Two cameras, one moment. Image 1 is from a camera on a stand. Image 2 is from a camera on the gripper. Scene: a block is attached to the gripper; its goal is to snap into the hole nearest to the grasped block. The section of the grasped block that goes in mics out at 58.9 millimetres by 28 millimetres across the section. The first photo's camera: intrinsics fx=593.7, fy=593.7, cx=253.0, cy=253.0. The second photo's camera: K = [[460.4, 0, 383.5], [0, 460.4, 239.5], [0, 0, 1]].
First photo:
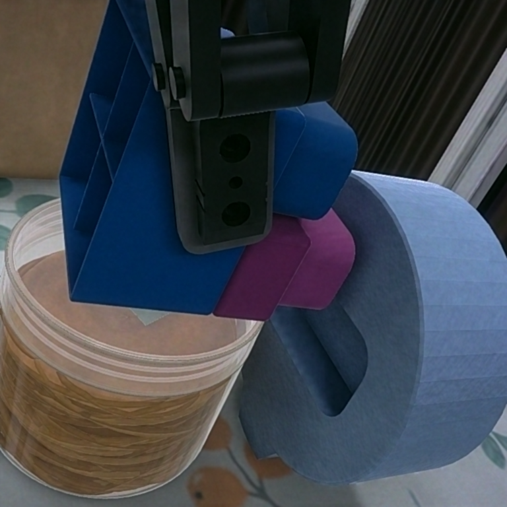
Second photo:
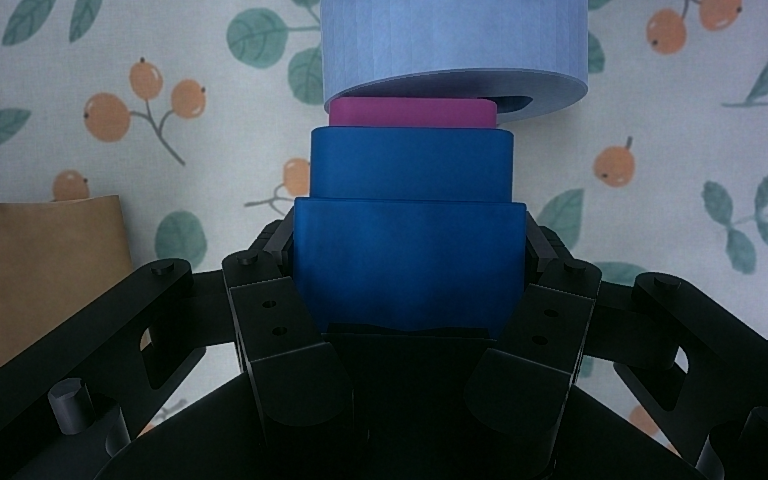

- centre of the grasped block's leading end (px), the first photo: (304, 230)
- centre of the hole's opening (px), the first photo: (307, 321)
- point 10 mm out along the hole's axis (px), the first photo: (283, 322)
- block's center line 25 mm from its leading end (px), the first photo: (238, 216)
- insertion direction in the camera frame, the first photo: [0.87, 0.05, 0.50]
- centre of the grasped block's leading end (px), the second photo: (412, 108)
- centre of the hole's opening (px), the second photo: (450, 107)
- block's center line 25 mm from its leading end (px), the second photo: (409, 176)
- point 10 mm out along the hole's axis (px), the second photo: (451, 132)
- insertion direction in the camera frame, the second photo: [-0.03, -1.00, -0.07]
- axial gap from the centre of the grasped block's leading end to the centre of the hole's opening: 5 mm
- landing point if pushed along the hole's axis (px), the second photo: (411, 94)
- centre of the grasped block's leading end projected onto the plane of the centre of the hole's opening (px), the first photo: (316, 231)

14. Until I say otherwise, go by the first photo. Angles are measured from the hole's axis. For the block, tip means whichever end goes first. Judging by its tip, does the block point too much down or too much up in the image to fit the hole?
down

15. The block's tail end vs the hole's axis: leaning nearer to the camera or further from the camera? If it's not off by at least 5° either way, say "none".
none

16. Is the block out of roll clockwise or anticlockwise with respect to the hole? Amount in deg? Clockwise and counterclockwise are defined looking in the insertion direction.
1° anticlockwise

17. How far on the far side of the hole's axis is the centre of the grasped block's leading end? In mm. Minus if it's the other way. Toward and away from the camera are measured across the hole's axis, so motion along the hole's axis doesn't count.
-3

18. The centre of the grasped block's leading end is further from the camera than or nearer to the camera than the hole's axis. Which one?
nearer

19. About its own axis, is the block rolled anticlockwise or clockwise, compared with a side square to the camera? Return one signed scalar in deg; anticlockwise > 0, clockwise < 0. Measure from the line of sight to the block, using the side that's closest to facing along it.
-29
